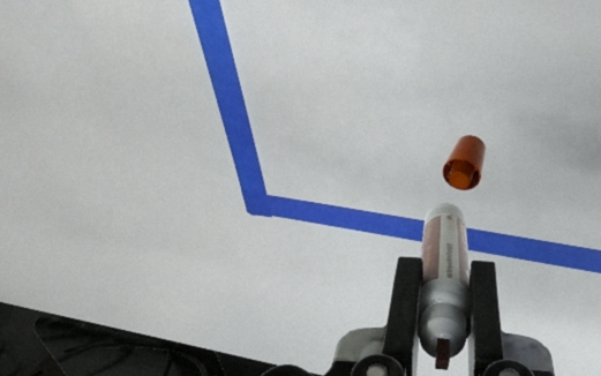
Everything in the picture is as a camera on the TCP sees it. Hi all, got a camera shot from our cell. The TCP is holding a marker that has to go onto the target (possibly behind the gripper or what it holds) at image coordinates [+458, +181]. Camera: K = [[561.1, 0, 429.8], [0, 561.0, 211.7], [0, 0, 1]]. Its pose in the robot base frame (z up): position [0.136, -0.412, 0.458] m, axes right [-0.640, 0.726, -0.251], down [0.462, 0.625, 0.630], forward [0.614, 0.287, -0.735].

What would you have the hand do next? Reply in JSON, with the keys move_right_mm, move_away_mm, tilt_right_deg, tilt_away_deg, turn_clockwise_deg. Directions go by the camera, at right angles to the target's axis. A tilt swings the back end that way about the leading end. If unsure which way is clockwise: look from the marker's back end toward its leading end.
{"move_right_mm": -0.5, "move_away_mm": -3.5, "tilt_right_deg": -5, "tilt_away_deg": 27, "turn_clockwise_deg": 0}

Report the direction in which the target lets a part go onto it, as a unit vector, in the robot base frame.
[0.00, 0.00, -1.00]

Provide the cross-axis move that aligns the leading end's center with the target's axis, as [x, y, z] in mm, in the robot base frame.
[-2.9, -2.0, 0.0]

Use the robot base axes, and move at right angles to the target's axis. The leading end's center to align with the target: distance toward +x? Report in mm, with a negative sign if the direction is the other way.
-3

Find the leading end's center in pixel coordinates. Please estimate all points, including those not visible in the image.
(445, 222)

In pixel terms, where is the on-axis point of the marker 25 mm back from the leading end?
(444, 241)

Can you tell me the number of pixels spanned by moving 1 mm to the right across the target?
2.2

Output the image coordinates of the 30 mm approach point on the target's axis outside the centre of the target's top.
(443, 223)

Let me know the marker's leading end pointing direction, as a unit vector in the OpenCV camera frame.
[0.03, -0.28, 0.96]

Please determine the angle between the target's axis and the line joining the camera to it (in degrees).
39

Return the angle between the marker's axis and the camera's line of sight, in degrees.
17

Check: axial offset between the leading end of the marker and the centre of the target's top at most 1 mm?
no

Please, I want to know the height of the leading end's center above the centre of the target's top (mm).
25

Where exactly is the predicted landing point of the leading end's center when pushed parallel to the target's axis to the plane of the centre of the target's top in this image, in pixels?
(457, 187)

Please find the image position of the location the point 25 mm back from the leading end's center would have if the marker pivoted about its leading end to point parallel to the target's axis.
(430, 263)

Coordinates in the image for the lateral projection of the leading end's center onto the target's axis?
(446, 216)

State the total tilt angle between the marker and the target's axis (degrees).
27
